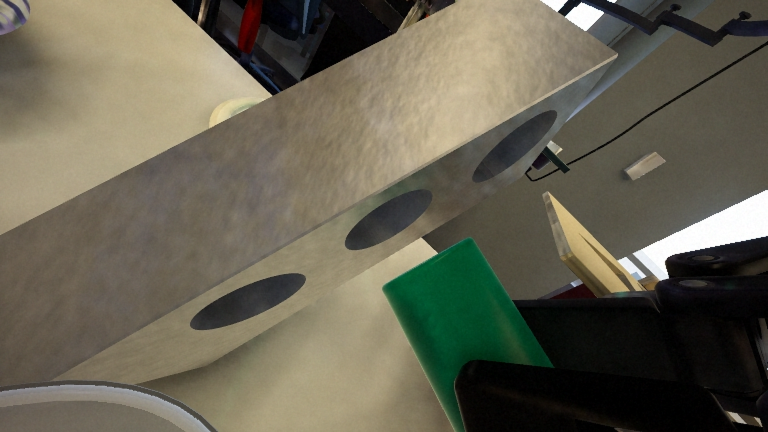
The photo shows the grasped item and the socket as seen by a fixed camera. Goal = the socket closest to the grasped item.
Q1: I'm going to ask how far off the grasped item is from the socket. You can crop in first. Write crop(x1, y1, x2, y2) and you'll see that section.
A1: crop(240, 70, 570, 400)
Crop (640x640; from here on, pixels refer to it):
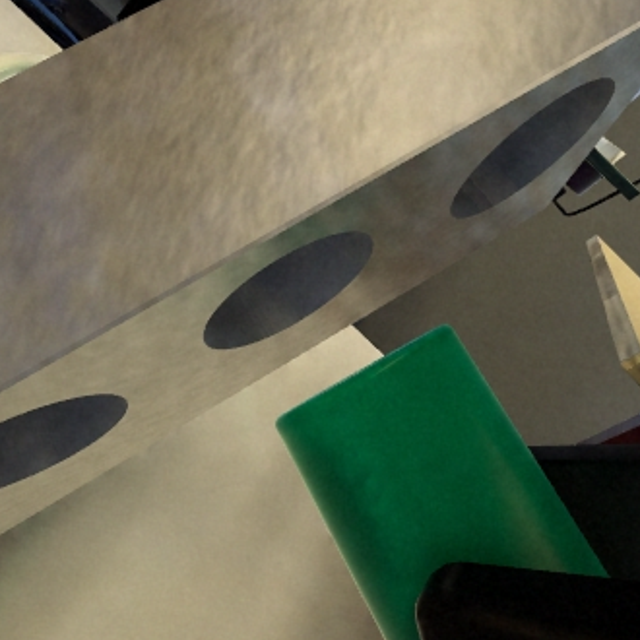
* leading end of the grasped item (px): (359, 371)
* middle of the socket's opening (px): (291, 295)
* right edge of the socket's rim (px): (373, 243)
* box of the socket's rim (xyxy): [203, 231, 372, 349]
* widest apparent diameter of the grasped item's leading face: 202 px
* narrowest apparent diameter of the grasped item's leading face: 3 px
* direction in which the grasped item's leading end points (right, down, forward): [-0.48, -0.85, 0.22]
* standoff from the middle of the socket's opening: 16.4 mm
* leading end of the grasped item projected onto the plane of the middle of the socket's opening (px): (302, 284)
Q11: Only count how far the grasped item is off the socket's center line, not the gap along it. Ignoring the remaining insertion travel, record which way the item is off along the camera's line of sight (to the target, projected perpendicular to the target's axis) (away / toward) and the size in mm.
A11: Toward, 1.6 mm
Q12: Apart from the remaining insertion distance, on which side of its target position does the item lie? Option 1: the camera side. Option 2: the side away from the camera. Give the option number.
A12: 1
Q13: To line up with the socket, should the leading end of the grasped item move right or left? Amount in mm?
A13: left, 2.6 mm
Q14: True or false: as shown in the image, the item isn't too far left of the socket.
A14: True
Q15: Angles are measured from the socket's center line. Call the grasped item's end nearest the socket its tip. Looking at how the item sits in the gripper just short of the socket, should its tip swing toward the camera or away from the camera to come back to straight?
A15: Its tip should swing 8° away from the camera.
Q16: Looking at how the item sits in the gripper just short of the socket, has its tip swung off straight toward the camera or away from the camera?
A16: Its tip has swung 8° toward the camera.
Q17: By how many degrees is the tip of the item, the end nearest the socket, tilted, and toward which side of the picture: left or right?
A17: 3° to the right
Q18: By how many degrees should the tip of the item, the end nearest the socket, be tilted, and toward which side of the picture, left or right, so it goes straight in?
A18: 3° to the left
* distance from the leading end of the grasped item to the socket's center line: 3.0 mm
